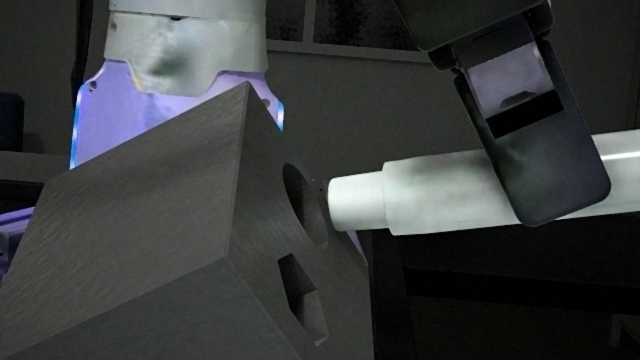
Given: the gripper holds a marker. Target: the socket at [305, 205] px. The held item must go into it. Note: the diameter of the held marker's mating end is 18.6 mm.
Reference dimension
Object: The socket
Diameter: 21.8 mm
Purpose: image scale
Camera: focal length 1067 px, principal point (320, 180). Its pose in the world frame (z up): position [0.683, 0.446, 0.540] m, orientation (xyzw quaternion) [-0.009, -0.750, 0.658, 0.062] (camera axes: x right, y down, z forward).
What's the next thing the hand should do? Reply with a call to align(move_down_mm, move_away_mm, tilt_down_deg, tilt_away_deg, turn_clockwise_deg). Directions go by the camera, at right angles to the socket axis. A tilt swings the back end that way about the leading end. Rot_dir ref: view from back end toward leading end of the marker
align(-2.8, -15.1, -18, -1, 0)
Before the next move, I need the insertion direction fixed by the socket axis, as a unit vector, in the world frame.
[0.82, -0.27, -0.51]
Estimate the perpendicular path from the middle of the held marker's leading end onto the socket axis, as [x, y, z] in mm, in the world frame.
[6.2, 13.7, 2.7]
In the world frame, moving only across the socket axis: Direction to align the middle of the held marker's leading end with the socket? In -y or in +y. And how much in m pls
0.014 m +y
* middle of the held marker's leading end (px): (333, 205)
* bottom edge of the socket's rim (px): (325, 248)
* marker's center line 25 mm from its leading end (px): (434, 193)
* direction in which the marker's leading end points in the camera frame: [-0.97, 0.12, 0.23]
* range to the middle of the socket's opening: 24.8 cm
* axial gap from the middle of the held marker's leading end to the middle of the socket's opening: 0.002 m
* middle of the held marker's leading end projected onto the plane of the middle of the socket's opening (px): (325, 208)
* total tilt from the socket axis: 18°
